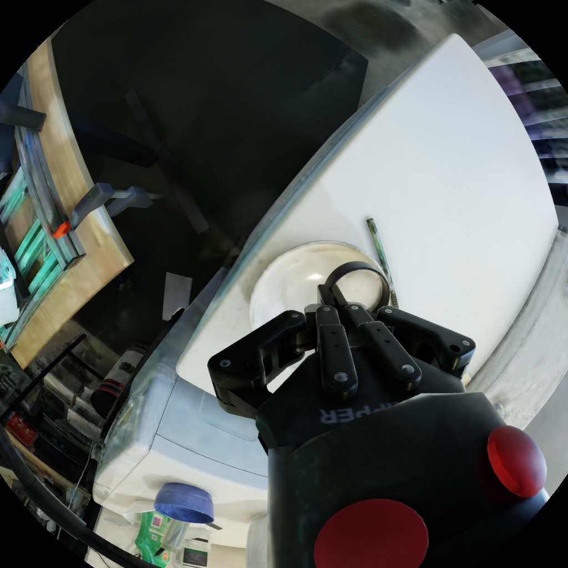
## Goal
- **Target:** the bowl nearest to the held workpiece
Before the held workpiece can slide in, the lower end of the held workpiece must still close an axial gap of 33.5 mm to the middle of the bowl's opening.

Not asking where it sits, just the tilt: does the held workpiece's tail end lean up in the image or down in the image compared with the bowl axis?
down
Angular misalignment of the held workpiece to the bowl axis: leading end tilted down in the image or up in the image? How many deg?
up, 6°
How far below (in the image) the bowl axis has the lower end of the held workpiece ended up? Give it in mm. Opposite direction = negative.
-35
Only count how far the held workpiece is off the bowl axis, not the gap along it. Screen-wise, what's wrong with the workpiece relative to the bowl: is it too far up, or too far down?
It's too far up on the screen.
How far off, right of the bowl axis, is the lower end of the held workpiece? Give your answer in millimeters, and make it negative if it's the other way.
14
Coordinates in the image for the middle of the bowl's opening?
(323, 315)
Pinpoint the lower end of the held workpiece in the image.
(353, 291)
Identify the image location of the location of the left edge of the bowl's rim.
(251, 318)
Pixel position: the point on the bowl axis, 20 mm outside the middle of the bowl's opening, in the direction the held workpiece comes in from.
(329, 325)
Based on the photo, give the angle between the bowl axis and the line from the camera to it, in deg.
30°
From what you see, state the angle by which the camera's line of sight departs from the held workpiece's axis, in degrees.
32°
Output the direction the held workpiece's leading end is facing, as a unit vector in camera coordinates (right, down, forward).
[-0.05, -0.40, 0.91]
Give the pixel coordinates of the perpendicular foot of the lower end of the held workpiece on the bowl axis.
(333, 332)
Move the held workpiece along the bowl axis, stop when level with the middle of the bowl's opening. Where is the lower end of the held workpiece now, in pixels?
(340, 279)
